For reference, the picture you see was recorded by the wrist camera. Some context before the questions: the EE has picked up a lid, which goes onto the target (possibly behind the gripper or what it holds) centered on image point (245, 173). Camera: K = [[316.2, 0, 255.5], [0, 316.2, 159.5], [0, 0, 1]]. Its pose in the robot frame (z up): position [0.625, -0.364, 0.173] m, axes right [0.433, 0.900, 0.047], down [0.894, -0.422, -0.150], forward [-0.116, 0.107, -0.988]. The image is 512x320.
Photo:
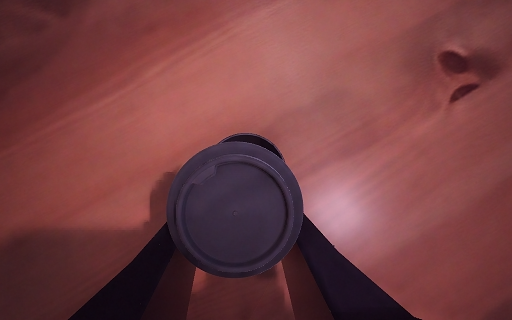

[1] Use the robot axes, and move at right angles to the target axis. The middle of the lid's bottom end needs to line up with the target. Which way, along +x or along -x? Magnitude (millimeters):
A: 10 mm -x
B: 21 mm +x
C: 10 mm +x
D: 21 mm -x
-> A
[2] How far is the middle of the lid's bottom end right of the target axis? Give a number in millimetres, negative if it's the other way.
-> -3
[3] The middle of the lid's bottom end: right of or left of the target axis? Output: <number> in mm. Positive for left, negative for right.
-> 3
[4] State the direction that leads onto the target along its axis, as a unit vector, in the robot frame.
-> [0.00, 0.00, -1.00]
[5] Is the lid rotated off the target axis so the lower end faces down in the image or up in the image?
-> Up
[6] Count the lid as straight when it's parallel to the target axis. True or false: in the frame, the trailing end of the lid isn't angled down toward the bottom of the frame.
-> False
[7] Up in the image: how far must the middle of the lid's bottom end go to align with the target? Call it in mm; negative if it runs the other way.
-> 13
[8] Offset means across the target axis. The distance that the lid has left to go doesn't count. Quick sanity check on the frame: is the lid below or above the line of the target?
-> Below
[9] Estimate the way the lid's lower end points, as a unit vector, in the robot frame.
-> [-0.17, 0.08, -0.98]
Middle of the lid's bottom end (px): (235, 208)
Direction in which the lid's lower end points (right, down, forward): [-0.05, -0.04, 1.00]
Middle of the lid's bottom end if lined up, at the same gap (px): (247, 162)
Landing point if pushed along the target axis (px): (237, 208)
